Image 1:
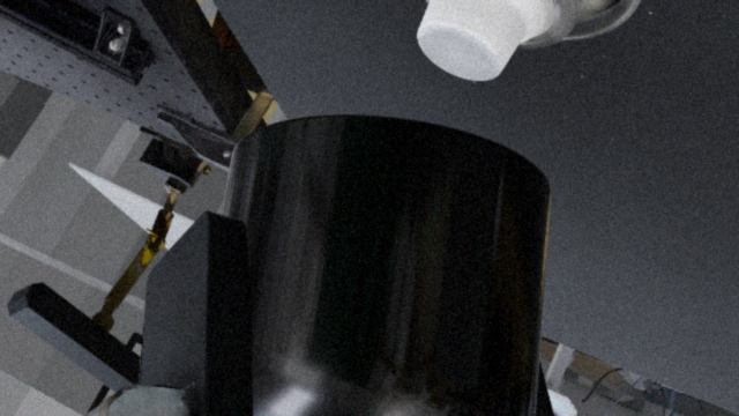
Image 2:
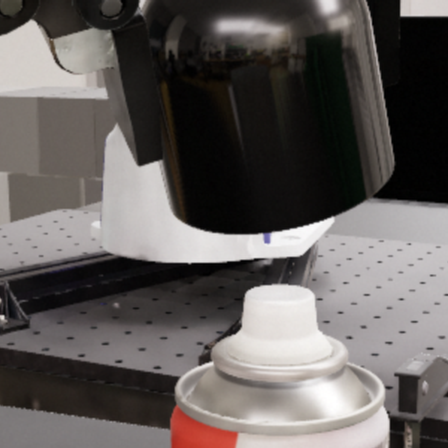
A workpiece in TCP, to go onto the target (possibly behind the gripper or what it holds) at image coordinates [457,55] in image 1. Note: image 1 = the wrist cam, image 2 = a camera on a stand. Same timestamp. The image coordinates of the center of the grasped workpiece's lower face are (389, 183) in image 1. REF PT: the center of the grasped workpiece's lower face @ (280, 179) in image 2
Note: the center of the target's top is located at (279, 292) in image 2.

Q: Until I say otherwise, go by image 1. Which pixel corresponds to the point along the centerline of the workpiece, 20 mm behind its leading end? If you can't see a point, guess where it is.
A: (375, 299)
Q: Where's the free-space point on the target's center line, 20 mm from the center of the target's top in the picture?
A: (409, 150)
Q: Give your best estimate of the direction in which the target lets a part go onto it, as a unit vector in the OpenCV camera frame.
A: [0.44, -0.85, 0.28]
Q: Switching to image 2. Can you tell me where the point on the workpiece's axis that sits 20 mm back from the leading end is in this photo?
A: (264, 99)
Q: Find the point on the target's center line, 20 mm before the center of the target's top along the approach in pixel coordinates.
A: (279, 208)
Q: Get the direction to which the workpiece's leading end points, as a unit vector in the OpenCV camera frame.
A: [0.20, 0.87, 0.45]
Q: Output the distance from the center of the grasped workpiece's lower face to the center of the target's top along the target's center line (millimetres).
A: 26.8
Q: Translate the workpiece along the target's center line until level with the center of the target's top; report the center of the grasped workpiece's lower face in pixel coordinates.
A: (280, 291)
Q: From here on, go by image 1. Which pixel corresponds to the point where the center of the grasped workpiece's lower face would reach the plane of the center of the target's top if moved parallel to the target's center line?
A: (455, 54)
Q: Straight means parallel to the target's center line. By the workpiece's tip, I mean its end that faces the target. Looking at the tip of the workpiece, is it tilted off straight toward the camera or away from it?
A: Away
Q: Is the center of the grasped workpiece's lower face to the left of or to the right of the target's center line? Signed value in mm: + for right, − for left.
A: -0.4
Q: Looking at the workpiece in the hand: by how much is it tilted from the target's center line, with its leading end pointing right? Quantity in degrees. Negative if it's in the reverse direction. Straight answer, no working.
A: -19
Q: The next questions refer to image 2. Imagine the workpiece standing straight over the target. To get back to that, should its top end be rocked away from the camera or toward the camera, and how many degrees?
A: Away from the camera, 16 degrees.
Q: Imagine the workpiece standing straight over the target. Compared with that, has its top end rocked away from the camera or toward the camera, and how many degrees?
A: Toward the camera, 16 degrees.
